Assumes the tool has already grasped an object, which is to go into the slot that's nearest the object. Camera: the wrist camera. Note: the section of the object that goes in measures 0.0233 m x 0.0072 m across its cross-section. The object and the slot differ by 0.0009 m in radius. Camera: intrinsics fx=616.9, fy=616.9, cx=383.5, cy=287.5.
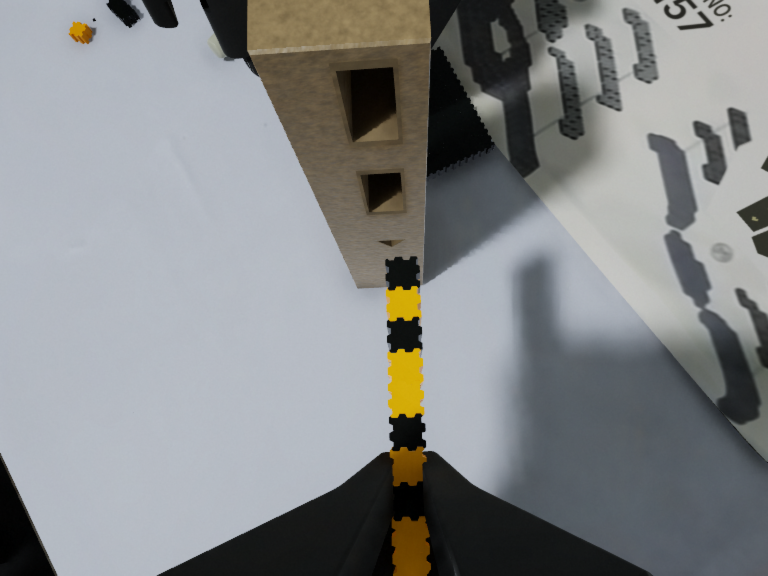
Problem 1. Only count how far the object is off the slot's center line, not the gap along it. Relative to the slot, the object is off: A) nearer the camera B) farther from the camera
A
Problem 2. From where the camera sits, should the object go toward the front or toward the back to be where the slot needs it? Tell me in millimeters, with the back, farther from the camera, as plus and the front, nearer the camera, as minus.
+4.7 mm
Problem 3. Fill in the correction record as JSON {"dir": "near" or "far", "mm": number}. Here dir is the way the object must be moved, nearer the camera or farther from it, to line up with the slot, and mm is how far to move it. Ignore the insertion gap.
{"dir": "far", "mm": 4.7}
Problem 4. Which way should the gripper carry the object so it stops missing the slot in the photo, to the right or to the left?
It should carry it to the left.
